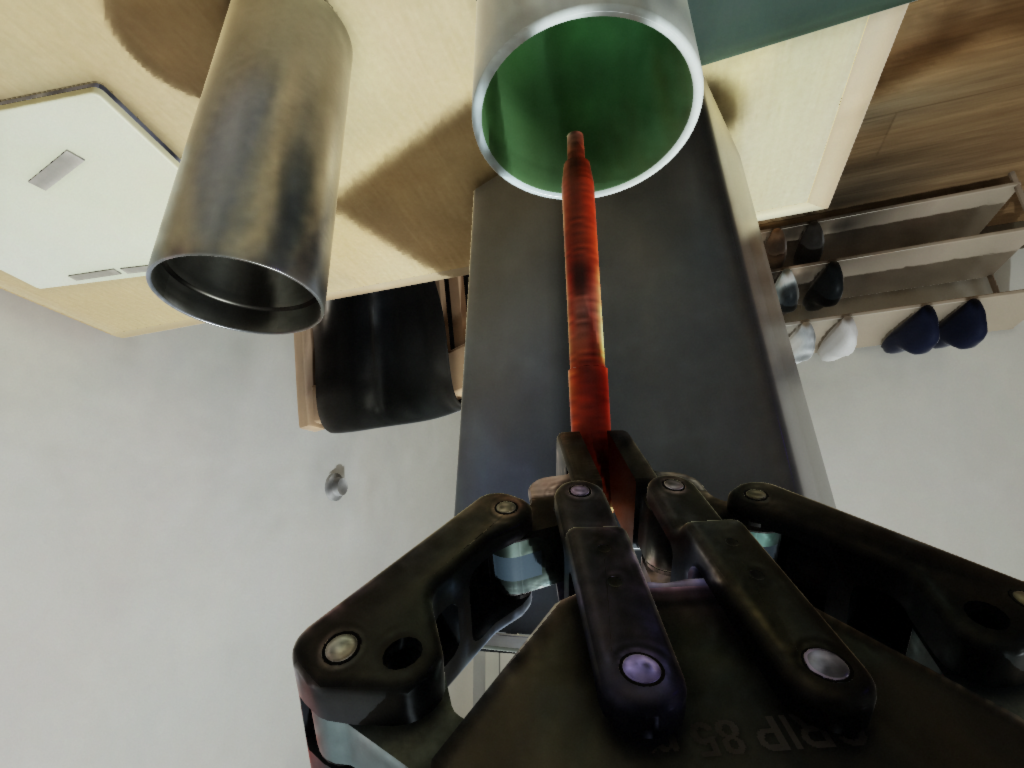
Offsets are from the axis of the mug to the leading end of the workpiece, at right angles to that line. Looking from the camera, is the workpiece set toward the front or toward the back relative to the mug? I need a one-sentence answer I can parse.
It is set toward the back.
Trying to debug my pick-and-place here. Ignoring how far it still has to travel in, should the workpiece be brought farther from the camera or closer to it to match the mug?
Closer
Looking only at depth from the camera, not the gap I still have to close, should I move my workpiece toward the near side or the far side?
Toward the near side.
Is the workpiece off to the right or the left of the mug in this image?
The left
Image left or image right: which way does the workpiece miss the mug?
Image left
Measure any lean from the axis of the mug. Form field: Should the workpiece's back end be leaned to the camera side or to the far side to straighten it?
The back end should be leaned 8° to the camera side.
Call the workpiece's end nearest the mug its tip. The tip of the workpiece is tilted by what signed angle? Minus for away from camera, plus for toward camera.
+8°
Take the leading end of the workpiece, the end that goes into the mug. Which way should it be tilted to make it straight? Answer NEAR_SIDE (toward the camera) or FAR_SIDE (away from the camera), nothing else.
FAR_SIDE
